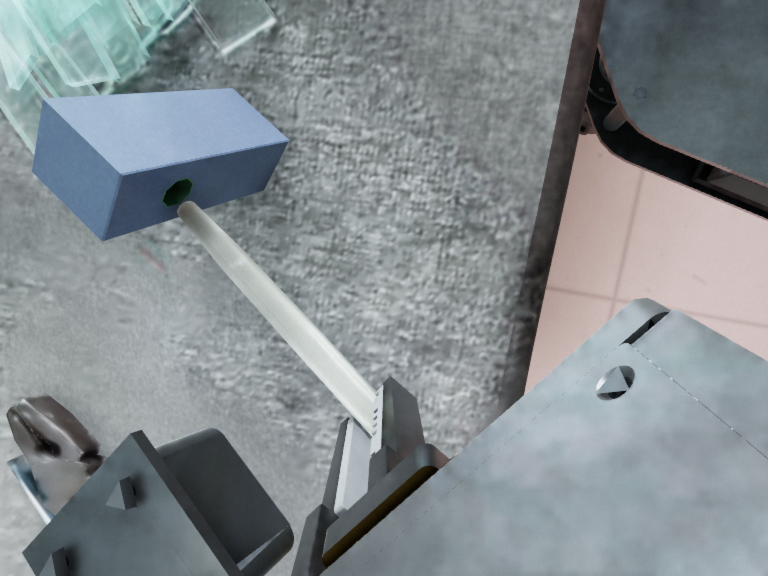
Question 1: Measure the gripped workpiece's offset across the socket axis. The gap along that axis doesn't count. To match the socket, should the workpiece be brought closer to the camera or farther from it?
Closer
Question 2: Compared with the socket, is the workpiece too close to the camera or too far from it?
Too far
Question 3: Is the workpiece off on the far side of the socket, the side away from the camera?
Yes
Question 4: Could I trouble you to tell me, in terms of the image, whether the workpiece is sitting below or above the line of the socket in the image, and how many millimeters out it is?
Below, 2 mm
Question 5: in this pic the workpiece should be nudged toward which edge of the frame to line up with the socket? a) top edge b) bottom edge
a
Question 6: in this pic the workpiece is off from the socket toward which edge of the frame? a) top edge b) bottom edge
b
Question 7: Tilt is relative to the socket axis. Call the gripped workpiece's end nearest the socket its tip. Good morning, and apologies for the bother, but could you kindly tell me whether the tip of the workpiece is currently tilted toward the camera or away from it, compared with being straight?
Away
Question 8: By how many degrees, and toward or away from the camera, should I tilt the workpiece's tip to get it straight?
2 degrees, toward the camera.
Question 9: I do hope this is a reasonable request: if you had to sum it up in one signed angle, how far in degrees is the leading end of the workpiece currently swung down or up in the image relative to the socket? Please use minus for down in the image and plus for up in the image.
+3°
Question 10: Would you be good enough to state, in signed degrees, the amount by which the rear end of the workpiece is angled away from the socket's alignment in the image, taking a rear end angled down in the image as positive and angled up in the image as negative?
+3°
